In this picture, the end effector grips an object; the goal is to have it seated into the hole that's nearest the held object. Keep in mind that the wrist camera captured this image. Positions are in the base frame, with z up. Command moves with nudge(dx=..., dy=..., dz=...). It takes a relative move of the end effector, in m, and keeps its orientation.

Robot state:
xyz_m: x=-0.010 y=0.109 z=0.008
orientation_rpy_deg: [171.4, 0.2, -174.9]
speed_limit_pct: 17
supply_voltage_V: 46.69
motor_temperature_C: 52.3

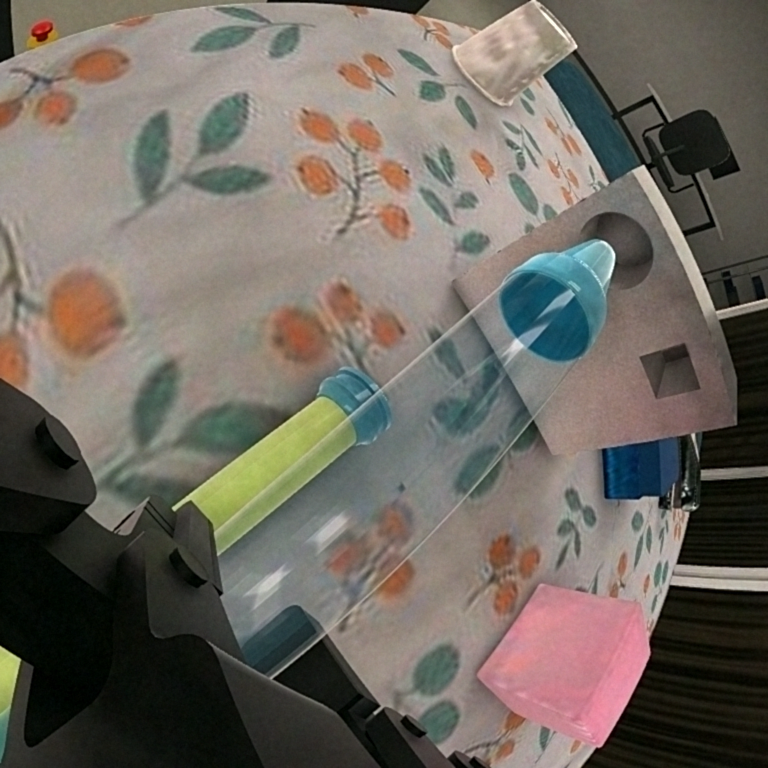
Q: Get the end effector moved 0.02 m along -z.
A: nudge(dx=0.000, dy=0.000, dz=-0.020)
